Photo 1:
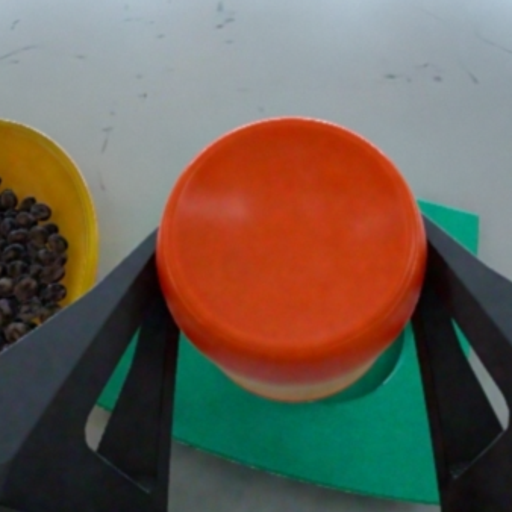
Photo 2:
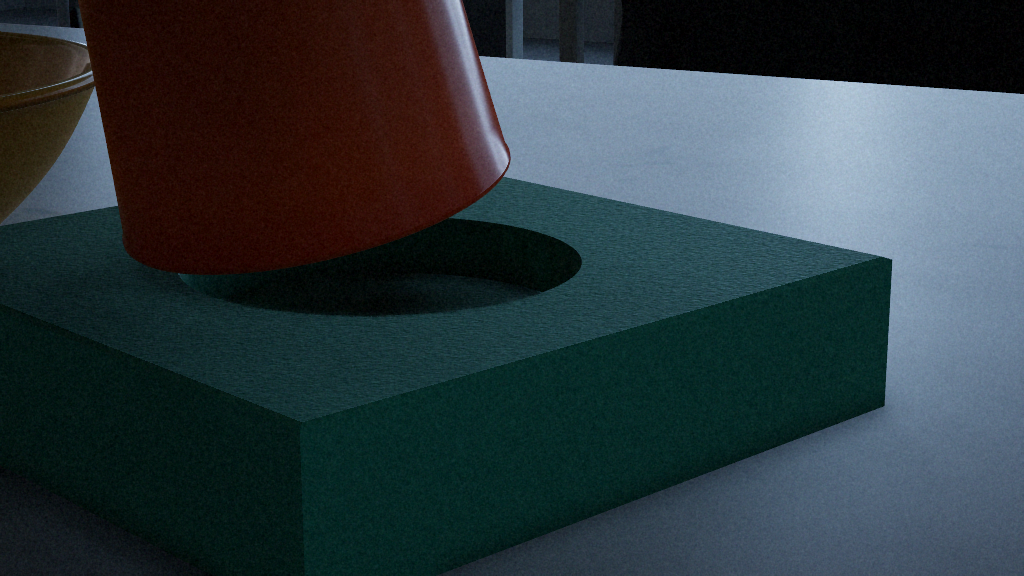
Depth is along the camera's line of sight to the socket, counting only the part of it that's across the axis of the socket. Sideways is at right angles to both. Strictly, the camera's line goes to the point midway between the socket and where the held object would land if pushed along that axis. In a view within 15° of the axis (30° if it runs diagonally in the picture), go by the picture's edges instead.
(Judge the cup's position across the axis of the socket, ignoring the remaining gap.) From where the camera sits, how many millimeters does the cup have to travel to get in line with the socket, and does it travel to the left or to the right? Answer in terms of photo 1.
11.7 mm, to the right

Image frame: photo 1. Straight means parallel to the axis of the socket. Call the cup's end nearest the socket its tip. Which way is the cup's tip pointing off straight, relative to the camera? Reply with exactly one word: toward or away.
away

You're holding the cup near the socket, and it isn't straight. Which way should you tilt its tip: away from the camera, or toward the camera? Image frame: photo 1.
toward

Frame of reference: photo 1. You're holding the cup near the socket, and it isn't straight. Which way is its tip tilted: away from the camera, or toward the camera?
away

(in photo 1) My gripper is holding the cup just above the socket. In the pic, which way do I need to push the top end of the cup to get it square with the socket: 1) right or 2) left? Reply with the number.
1

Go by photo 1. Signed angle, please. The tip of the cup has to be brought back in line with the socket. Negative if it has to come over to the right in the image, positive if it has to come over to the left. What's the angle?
2°

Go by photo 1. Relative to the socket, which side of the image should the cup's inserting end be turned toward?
Left

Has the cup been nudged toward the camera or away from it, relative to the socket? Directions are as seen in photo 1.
Toward it

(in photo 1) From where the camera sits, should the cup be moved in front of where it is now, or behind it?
behind

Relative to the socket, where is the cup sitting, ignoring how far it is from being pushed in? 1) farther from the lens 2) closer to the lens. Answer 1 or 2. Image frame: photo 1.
2
